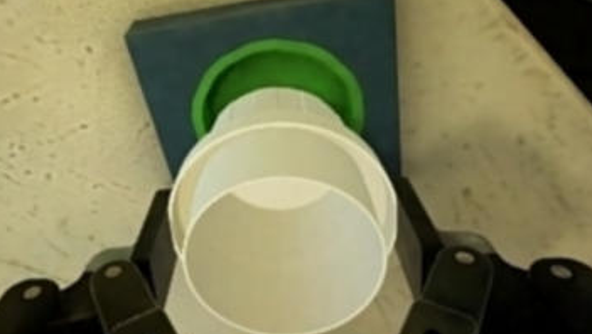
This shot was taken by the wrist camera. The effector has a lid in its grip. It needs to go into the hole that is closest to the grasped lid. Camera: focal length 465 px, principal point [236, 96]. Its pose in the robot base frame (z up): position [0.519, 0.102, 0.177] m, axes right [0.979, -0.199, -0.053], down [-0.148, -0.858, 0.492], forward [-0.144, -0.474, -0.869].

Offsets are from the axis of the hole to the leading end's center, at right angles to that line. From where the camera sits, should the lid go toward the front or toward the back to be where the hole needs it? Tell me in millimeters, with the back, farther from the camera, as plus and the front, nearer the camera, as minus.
-12.7 mm

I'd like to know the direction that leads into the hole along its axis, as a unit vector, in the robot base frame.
[0.00, 0.00, -1.00]

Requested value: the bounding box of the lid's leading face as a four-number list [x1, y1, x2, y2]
[207, 86, 348, 209]

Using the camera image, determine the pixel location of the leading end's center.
[277, 151]

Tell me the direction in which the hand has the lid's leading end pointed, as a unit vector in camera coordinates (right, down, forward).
[0.06, -0.38, 0.92]

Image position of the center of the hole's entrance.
[277, 118]

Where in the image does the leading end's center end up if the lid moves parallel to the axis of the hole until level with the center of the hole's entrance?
[277, 144]

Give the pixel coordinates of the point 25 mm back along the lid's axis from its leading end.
[279, 185]

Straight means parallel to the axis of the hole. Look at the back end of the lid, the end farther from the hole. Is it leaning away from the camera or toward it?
Toward it

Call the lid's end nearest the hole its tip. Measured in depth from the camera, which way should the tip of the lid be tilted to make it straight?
Toward the camera

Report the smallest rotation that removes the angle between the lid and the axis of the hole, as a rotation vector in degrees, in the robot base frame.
[7, -1, 0]

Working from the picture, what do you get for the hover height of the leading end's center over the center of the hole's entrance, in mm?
4.9

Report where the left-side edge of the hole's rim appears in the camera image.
[202, 121]
